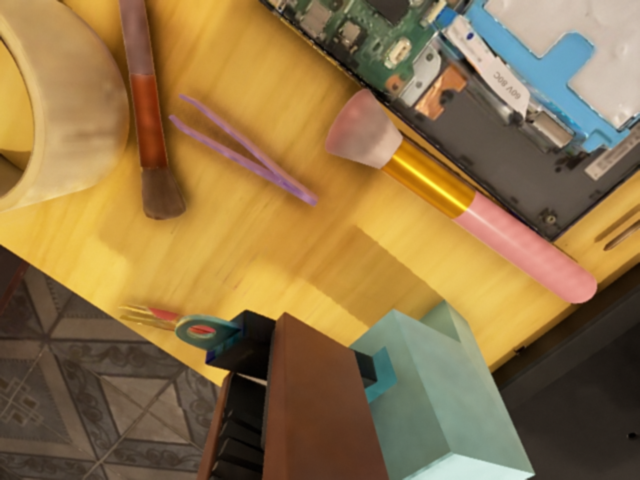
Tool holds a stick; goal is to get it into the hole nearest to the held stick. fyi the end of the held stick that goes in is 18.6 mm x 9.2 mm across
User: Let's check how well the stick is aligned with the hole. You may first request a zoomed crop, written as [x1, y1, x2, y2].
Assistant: [180, 180, 480, 480]
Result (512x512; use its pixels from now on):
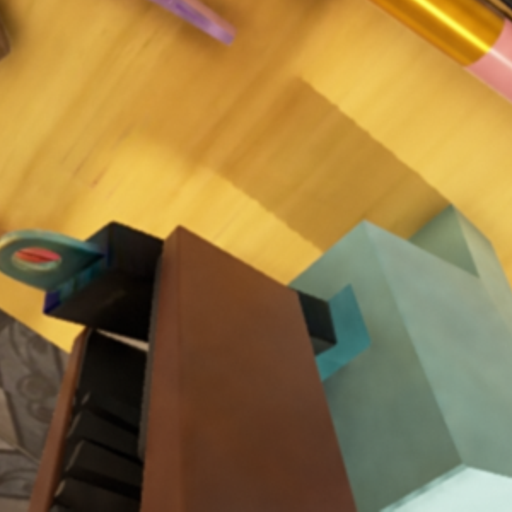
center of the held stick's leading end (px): (303, 341)
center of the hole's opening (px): (320, 343)
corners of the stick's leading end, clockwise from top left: (271, 338), (330, 302), (339, 345), (277, 379)
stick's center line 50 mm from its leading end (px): (98, 272)
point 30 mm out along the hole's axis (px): (205, 302)
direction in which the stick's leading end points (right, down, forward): [0.75, 0.43, 0.50]
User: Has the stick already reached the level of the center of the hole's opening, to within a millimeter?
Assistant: yes
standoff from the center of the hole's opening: 0.4 mm
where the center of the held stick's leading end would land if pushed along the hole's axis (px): (305, 341)
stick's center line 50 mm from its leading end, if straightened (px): (96, 269)
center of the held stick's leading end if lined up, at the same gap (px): (319, 342)
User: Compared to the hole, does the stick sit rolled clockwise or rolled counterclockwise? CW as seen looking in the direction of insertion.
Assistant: clockwise
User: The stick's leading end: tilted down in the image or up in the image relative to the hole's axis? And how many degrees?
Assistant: 0 deg
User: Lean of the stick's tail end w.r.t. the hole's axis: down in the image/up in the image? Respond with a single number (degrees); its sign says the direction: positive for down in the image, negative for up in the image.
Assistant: 0
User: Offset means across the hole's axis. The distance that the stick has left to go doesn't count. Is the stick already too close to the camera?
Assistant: No
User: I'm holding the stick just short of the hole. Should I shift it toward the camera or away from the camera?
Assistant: I should shift it toward the camera.
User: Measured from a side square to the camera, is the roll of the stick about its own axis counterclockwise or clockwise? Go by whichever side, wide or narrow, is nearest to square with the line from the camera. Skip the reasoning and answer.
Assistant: counterclockwise
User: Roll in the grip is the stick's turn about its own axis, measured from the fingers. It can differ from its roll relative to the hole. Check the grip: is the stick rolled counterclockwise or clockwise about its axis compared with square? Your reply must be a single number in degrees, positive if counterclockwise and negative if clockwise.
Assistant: -11
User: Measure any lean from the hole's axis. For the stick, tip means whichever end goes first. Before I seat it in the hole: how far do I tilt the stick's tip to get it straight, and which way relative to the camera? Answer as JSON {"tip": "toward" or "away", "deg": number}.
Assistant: {"tip": "toward", "deg": 2}
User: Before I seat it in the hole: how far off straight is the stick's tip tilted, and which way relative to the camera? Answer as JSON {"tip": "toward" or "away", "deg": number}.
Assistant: {"tip": "away", "deg": 2}
